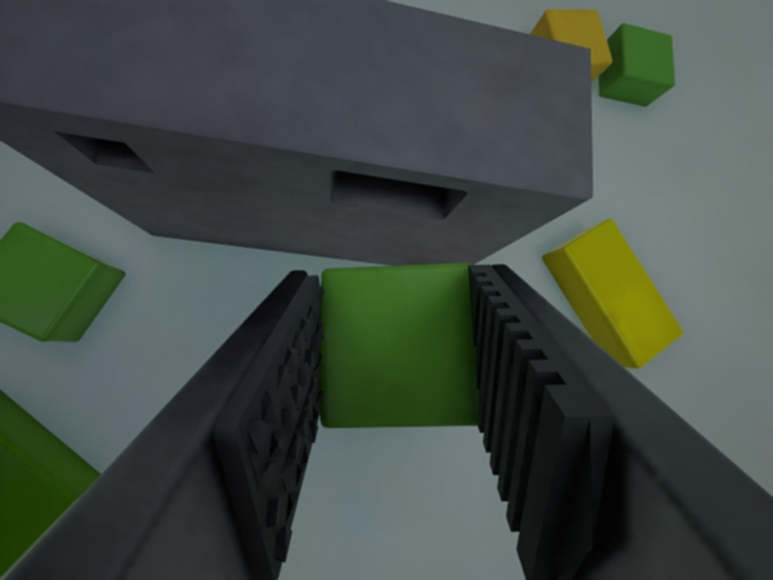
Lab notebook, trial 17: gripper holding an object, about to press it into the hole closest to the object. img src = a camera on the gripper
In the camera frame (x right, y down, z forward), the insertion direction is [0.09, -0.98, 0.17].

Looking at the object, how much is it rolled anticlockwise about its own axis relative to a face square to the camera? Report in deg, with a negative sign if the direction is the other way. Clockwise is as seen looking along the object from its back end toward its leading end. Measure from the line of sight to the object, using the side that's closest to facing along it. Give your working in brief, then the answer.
Across its leading end, its midline runs from (329, 276) to (468, 271)
Square to the camera, that would run from (329, 276) to (467, 271)
So it's rolled about 1° anticlockwise
Final answer: 1

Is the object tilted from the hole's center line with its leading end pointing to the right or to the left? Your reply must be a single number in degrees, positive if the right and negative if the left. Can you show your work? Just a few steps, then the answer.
Leading end at (397, 273)
20 mm back along its center line: (401, 372)
If it were straight, that would be at (389, 372)
The difference has a component of 11.5 px to the right
At about 5.07 px/mm, that's 11.5 / 5.07 = 2.3 mm
Its back end leans asin(2.3 / 20) = 7° that way, so its leading end points to the left
Final answer: -7

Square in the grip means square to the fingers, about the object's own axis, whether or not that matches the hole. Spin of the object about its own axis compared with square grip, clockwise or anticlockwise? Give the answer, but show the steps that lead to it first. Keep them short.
Across its leading end, its midline runs from (329, 276) to (468, 271)
Square in the fingers, that would run from (328, 276) to (467, 271)
So it's rolled about 2° anticlockwise
Final answer: Anticlockwise

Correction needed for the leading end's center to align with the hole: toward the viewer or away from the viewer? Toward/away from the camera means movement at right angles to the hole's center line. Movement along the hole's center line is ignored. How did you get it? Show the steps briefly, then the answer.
Leading end at (397, 273), hole at (394, 198)
Gap along the axis ≈ 19.1 mm
Pushed straight in, it lands at (405, 188)
Its miss has a component of 10.3 px toward the viewer
Scale that way ≈ 1.99 px/mm
Offset = 10.3 / 1.99 = 5.2 mm
Final answer: Away

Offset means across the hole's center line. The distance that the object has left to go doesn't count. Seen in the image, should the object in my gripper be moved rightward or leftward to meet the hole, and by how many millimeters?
Leftward, 2.1 mm

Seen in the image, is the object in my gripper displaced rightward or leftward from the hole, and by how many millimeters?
Rightward, 2.1 mm

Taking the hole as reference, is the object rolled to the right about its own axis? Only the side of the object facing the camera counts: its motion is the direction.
No
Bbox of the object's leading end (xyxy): [319, 260, 475, 284]
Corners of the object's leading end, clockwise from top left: (319, 266), (475, 260), (461, 279), (337, 284)
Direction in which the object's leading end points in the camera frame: [-0.03, -0.98, 0.18]
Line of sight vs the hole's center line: 65°
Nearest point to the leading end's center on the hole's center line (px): (387, 278)
